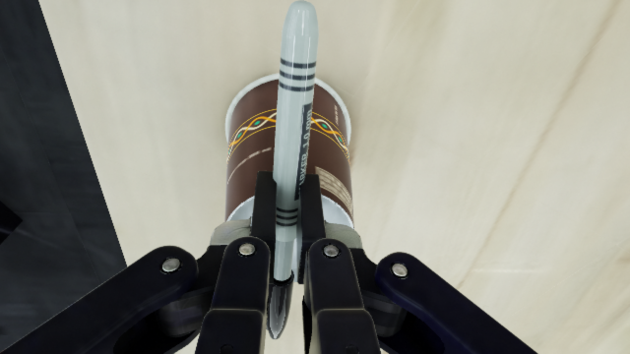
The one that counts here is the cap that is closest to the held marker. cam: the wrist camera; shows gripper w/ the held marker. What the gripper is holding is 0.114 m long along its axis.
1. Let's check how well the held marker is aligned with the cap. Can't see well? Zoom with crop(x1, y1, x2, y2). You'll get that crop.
crop(240, 220, 340, 320)
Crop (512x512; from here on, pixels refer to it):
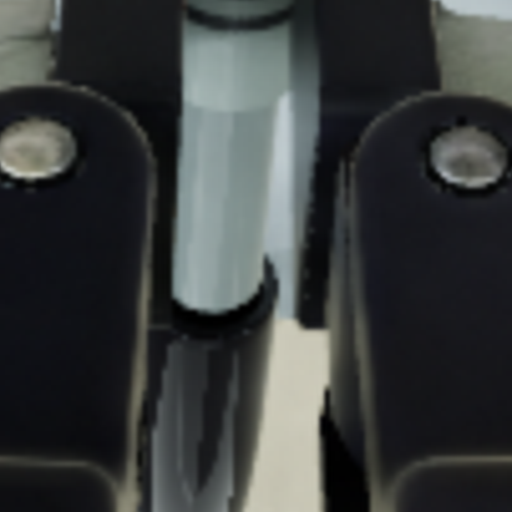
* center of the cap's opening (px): [210, 281]
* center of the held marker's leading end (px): [212, 271]
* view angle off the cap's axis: 40°
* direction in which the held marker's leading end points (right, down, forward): [-0.11, 0.82, 0.56]
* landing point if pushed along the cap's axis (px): [210, 298]

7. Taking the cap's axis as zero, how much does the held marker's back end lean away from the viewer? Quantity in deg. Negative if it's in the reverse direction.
0

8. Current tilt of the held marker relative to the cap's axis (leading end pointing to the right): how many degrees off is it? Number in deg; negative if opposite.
1

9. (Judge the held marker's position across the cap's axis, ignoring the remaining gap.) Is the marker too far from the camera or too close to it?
Too close to the camera, by 1.9 mm.

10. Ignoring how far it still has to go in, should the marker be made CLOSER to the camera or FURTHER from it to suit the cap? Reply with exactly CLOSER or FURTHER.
FURTHER
